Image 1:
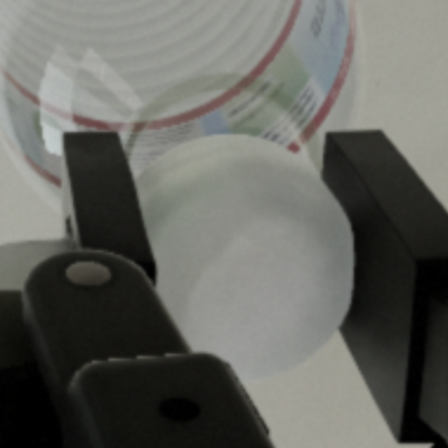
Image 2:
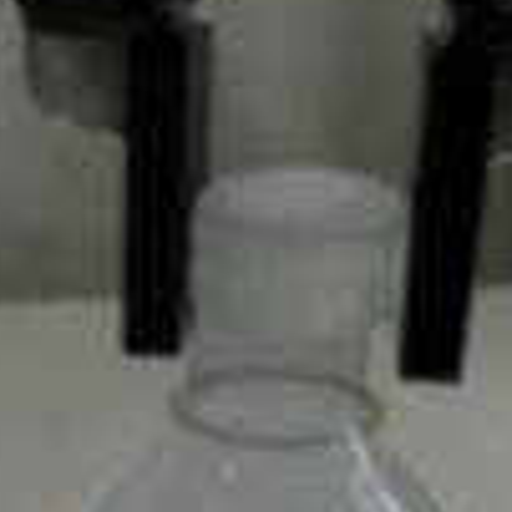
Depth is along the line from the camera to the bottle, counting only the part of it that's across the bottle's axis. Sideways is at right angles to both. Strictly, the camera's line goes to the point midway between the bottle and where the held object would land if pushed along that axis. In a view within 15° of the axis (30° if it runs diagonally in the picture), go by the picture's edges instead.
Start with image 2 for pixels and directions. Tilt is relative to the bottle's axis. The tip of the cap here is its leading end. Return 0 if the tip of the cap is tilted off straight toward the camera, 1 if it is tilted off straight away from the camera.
1
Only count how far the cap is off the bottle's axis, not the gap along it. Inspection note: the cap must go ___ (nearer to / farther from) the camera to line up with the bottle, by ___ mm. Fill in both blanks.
Nearer to, 2.6 mm
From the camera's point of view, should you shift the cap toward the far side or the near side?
The near side
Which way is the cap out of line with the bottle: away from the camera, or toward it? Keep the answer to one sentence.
It is out of line away from the camera.
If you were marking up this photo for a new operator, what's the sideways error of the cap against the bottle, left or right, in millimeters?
Right, 2.2 mm
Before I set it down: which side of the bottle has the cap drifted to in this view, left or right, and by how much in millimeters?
Right, 2.2 millimeters
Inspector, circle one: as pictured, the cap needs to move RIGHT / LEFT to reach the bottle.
Left
